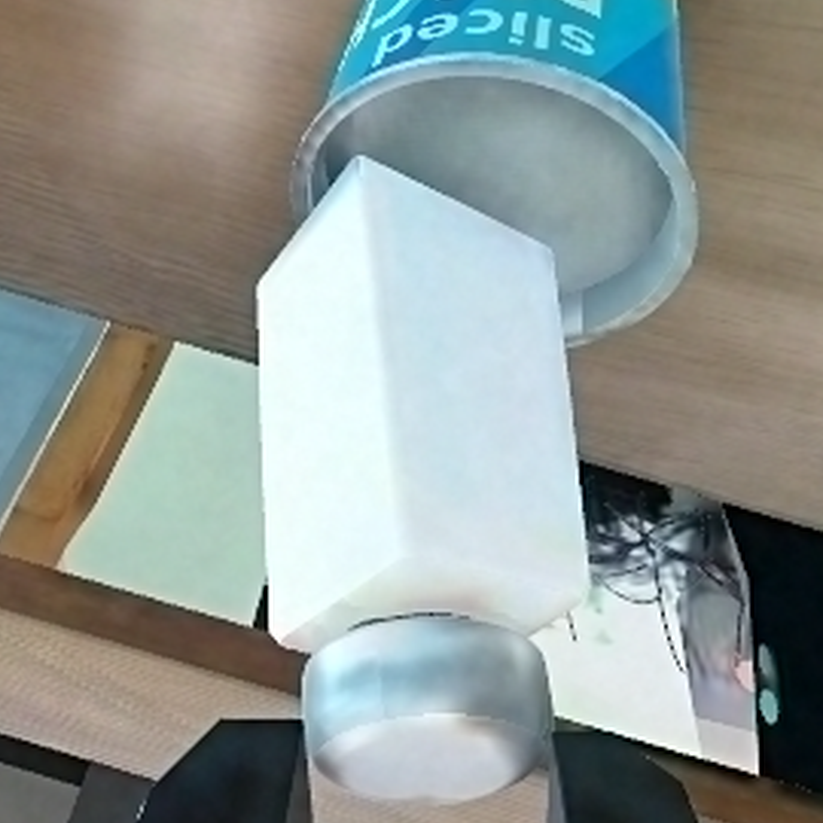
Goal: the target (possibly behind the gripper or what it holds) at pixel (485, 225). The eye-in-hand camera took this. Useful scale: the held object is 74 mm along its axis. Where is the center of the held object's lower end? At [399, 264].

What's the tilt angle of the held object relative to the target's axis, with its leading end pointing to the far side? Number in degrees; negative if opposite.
4.1
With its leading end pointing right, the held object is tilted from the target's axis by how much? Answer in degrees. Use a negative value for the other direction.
-13.6
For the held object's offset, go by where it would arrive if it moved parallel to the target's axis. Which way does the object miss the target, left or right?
left
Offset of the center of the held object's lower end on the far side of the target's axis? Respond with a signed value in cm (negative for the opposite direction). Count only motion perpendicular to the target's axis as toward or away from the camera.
0.27
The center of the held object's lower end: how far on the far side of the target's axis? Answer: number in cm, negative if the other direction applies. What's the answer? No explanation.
0.27
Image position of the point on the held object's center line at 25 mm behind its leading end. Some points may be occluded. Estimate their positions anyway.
[409, 391]
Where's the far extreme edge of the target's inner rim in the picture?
[457, 334]
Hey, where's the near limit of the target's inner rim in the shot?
[521, 80]
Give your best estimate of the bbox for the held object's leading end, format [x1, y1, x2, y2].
[248, 149, 554, 357]
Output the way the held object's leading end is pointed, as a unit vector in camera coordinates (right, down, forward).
[-0.02, -0.65, 0.76]
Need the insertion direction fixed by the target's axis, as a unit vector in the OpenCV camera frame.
[0.22, -0.68, 0.70]
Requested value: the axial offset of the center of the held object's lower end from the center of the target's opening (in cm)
1.01 cm
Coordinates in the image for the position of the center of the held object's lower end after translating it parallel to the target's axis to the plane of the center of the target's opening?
[410, 221]
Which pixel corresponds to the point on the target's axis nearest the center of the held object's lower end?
[477, 270]
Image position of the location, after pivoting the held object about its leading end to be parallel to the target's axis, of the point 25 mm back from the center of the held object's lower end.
[367, 393]
